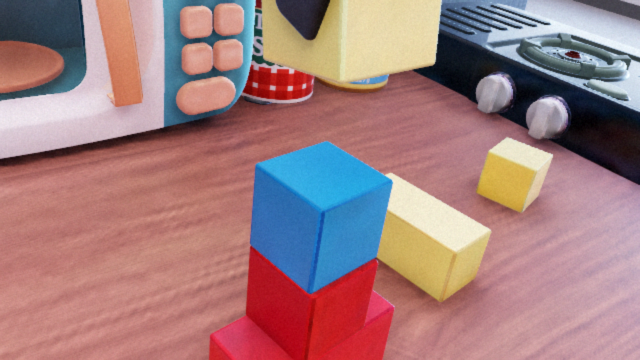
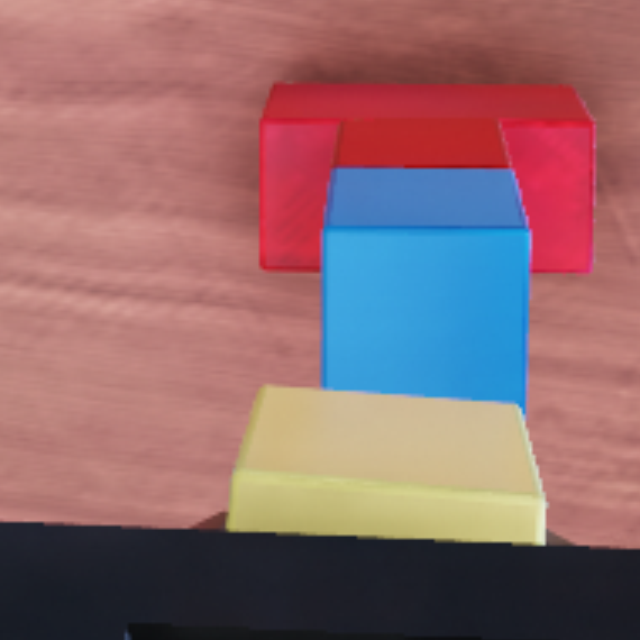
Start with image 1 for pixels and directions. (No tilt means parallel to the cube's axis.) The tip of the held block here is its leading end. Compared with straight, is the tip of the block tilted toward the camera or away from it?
The tip is tilted 6° toward the camera.
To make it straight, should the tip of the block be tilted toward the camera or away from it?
The tip should be tilted 6° away from the camera.
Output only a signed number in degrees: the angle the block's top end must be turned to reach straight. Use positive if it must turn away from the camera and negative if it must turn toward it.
-6
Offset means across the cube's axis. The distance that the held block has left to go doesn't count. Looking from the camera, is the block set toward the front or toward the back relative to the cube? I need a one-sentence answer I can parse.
It is set toward the front.
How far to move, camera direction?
10 mm away from the camera.
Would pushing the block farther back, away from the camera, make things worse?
No
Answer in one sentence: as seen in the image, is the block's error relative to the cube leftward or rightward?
Its error is rightward.
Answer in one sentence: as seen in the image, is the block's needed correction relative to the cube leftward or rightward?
Its needed correction is leftward.
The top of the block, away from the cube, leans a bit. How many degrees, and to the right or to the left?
6° to the left
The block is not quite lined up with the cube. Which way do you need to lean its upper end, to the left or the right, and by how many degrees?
To the right, 6°
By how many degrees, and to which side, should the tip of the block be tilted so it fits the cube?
6° to the left
